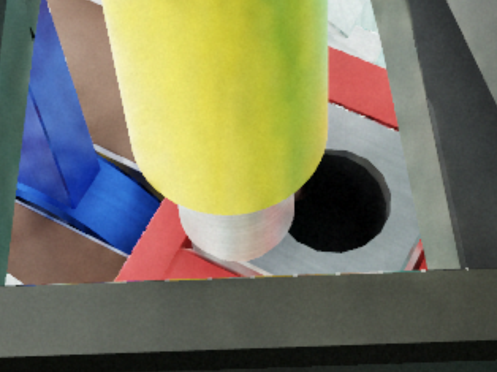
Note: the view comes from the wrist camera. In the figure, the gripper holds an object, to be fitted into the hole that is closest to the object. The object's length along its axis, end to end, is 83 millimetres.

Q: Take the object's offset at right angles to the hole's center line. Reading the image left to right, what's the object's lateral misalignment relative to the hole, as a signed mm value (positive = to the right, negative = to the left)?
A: -12.0 mm
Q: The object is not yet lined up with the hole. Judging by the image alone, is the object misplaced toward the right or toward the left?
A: Toward the left
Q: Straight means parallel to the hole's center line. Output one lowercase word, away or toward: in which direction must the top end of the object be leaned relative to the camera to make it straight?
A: toward
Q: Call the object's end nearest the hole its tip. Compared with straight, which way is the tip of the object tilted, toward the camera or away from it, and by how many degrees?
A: Toward the camera, 3°
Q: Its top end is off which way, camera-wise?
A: Away from the camera.
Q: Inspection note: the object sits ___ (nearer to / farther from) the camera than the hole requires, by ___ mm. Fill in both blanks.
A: Nearer to, 4.9 mm
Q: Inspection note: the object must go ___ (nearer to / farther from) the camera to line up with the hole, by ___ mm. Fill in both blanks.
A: Farther from, 4.9 mm
